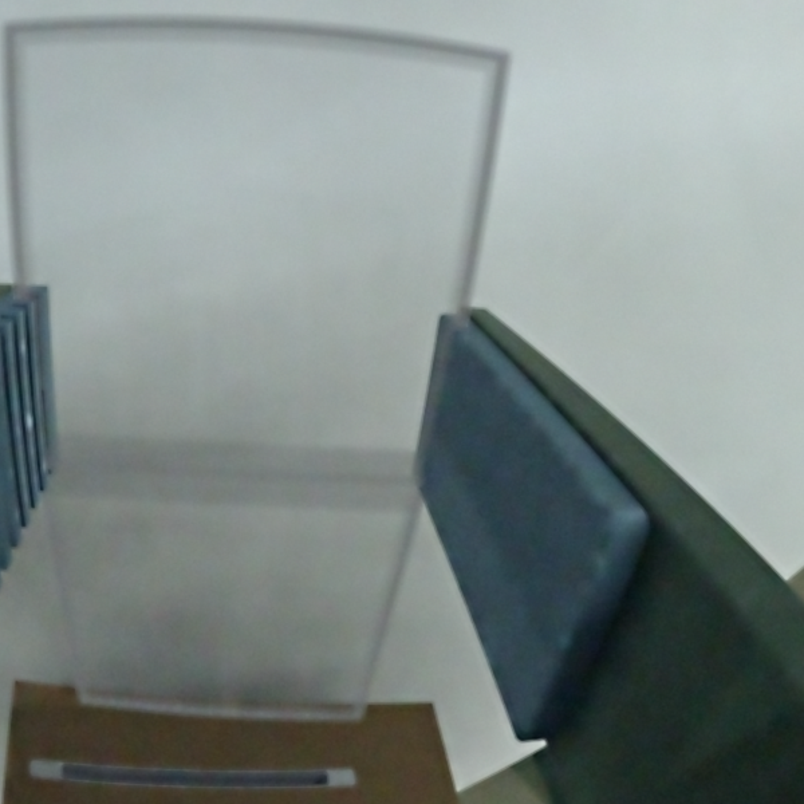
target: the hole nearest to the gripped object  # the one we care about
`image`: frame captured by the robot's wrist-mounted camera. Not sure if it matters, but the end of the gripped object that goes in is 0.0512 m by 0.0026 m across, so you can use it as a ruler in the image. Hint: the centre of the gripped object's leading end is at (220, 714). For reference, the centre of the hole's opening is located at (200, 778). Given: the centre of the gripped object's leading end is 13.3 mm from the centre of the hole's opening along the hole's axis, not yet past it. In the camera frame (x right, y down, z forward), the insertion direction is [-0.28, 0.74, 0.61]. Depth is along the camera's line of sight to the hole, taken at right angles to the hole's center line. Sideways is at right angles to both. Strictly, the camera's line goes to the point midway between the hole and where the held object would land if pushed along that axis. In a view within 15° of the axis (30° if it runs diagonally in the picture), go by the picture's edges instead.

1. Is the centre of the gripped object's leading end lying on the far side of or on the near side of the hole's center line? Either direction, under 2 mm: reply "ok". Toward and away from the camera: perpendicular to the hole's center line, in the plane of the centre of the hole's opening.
far side
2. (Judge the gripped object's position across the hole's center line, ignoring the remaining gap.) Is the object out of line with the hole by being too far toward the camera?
No
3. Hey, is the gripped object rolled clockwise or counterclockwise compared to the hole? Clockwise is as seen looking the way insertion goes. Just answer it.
clockwise
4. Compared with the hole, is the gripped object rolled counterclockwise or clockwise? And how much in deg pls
8 deg clockwise
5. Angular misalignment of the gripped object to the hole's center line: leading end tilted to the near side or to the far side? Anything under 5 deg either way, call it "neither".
neither
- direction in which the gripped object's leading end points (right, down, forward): [-0.06, 0.85, 0.53]
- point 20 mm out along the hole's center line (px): (227, 738)
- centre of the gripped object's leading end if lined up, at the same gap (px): (217, 752)
